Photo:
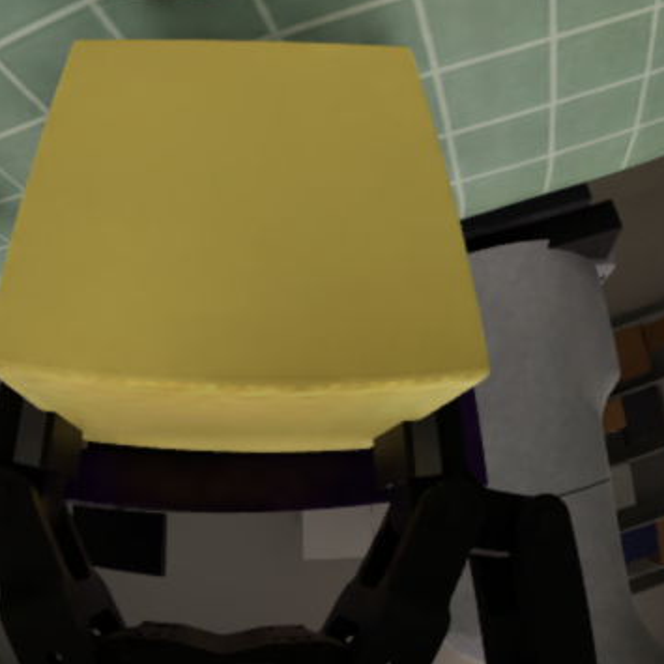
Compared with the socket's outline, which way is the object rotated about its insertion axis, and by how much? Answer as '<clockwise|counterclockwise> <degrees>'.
clockwise 2
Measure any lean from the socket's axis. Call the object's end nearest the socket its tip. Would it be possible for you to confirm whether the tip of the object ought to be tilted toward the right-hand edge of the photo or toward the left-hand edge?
It ought to be tilted toward the left-hand edge.
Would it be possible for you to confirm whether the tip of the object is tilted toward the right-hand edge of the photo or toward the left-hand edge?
It is tilted toward the right-hand edge.
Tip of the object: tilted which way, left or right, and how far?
4° to the right
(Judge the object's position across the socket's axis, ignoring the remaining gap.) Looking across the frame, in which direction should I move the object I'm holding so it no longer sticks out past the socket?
To the left.
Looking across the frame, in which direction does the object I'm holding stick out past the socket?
To the right.
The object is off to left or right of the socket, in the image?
Right
